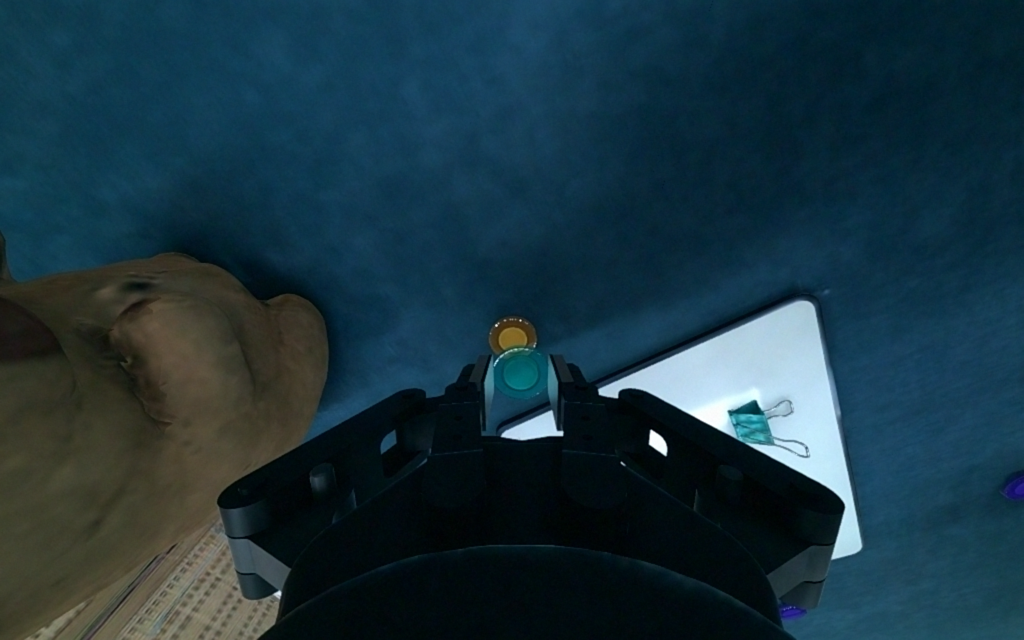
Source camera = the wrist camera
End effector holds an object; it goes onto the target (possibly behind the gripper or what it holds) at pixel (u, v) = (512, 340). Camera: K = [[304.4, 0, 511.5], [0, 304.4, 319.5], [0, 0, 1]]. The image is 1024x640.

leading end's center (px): [520, 369]
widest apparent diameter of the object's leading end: 56 px
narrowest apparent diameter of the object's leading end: 50 px
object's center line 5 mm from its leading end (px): [520, 373]
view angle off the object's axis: 28 degrees
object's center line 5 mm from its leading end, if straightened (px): [520, 374]
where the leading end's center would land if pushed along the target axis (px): [519, 340]

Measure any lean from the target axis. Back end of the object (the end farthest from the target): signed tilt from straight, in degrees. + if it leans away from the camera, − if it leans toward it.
-6°

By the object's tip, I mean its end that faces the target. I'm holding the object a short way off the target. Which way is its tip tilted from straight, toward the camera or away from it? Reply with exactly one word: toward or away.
away

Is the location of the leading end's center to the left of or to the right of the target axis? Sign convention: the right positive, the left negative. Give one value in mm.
4

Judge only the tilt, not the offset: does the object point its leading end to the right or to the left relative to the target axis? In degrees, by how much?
0 degrees
